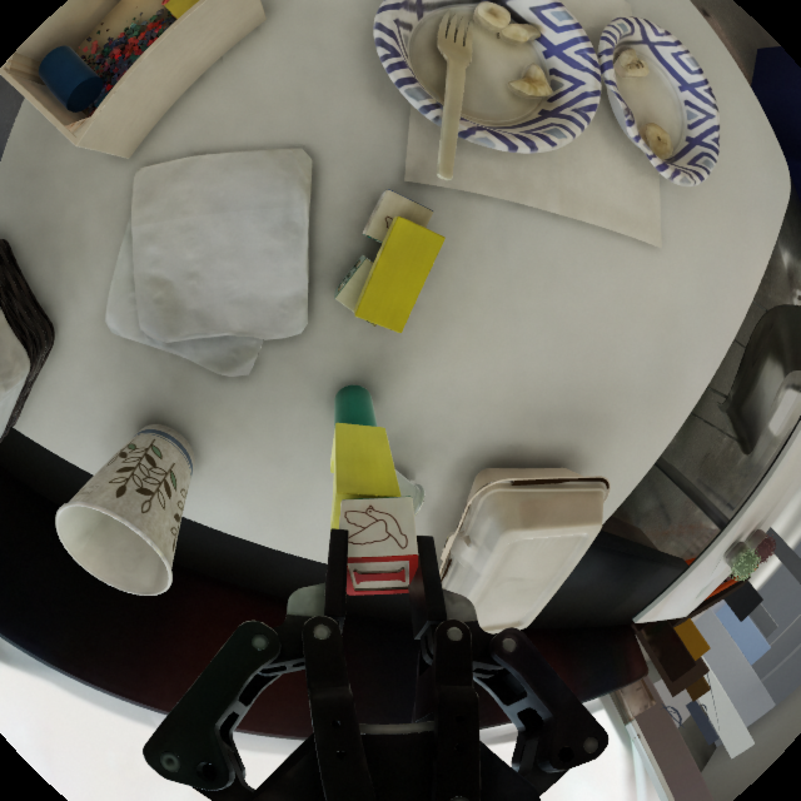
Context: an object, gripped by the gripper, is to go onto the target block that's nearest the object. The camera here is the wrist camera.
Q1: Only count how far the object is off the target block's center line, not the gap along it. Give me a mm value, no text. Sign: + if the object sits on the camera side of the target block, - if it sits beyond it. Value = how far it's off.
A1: 3
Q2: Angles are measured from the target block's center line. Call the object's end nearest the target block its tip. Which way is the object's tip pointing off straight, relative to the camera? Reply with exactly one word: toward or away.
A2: toward
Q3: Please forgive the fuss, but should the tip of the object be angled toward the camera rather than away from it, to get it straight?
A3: No
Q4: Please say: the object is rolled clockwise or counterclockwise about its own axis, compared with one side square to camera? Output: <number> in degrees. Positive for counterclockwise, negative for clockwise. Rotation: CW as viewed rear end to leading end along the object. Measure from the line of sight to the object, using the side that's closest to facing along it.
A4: 4
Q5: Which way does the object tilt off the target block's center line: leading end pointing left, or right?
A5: right
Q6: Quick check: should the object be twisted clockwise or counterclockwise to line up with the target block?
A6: clockwise
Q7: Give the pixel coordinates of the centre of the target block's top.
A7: (364, 518)
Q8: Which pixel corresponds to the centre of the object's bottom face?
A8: (378, 520)
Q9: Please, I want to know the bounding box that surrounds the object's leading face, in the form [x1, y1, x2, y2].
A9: [340, 495, 412, 540]
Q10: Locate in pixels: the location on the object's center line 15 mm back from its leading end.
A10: (379, 547)
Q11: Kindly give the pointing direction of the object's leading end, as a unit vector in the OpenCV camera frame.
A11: [-0.05, -0.52, 0.85]
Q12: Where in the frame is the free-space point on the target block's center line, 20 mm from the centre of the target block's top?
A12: (369, 551)
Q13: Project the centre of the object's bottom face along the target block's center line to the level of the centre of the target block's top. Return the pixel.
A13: (377, 512)
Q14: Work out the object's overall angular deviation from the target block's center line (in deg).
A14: 8
